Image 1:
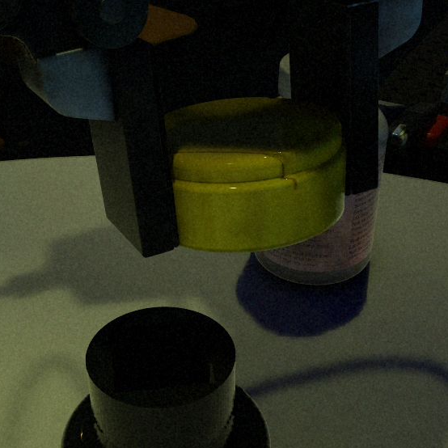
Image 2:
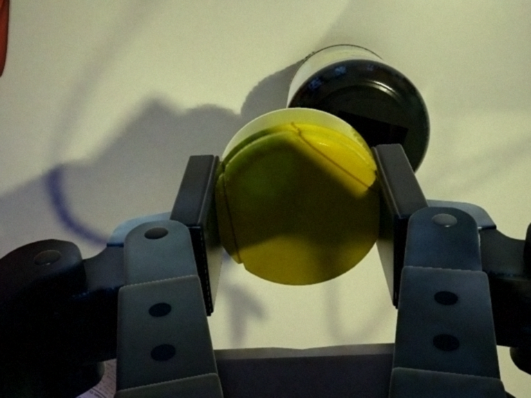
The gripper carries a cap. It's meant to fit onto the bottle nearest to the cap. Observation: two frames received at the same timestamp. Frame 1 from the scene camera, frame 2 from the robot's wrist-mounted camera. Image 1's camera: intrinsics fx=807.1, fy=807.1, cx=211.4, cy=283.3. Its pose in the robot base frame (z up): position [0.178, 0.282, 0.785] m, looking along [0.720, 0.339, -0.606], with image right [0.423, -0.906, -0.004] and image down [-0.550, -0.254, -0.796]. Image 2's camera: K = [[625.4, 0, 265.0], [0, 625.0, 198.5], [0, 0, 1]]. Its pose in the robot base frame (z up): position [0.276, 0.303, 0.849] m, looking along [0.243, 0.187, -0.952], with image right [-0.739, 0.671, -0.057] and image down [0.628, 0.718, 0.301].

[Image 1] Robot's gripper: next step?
Tilt the cap's rear end 4 deg to the right and 8 deg toward the viewer, pivoting on its leading end. Shift the cap 17.9 mm to the left and 7.4 mm toward the viewer. Then slide it straight on.
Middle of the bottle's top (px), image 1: (160, 353)
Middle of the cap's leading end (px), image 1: (244, 207)
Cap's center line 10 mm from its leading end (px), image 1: (240, 160)
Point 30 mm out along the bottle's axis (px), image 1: (153, 238)
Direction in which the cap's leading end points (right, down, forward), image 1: [0.08, 0.87, 0.48]
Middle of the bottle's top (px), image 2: (363, 153)
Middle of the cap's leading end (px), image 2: (297, 183)
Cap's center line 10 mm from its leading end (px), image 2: (297, 202)
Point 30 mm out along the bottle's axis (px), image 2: (374, 181)
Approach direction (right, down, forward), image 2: [0.06, -0.30, 0.95]
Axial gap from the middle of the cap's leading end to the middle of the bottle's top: 32.2 mm
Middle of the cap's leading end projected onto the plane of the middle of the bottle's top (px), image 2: (298, 153)
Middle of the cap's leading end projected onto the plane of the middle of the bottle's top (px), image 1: (241, 329)

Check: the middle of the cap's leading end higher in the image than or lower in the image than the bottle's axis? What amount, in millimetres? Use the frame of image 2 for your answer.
0.3 mm lower

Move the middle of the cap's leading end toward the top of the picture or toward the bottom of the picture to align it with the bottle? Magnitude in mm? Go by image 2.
0.3 mm up
